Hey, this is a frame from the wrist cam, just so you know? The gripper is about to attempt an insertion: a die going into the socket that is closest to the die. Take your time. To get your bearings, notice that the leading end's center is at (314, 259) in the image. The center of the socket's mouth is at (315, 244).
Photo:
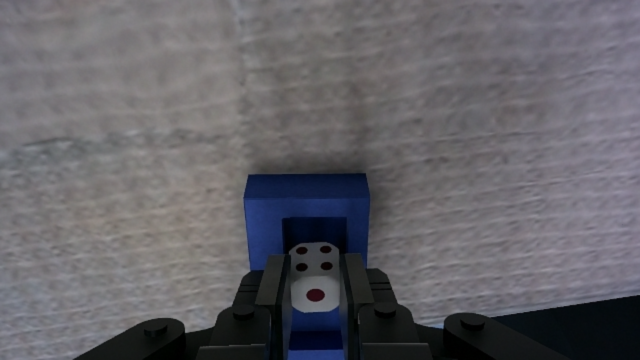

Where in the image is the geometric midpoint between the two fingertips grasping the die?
(315, 292)
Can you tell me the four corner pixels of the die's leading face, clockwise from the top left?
(289, 242), (338, 240), (338, 276), (292, 278)
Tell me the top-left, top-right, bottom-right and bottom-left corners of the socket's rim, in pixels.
(281, 217), (349, 216), (347, 269), (284, 270)
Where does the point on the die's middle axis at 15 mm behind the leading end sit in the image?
(315, 292)
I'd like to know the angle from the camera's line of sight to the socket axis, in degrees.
37 degrees
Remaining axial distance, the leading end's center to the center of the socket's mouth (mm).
1.2 mm
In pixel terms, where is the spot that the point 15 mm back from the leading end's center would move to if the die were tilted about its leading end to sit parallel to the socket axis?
(315, 290)
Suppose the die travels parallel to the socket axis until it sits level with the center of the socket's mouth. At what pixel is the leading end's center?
(314, 257)
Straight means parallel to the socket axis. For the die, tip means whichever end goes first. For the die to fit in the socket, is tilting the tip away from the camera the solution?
Yes
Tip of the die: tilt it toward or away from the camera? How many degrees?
Away, 3°
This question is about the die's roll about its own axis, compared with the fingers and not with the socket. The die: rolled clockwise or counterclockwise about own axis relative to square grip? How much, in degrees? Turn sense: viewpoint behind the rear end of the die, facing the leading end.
Counterclockwise, 2 degrees
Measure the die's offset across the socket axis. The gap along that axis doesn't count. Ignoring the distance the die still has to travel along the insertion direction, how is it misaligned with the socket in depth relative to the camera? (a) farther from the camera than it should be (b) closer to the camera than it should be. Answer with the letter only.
a
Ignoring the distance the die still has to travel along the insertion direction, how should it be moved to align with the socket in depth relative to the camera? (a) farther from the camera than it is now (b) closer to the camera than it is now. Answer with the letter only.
b
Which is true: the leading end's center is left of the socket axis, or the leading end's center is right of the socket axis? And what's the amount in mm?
Left, 0.4 mm
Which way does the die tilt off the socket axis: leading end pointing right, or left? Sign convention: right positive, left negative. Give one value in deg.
0
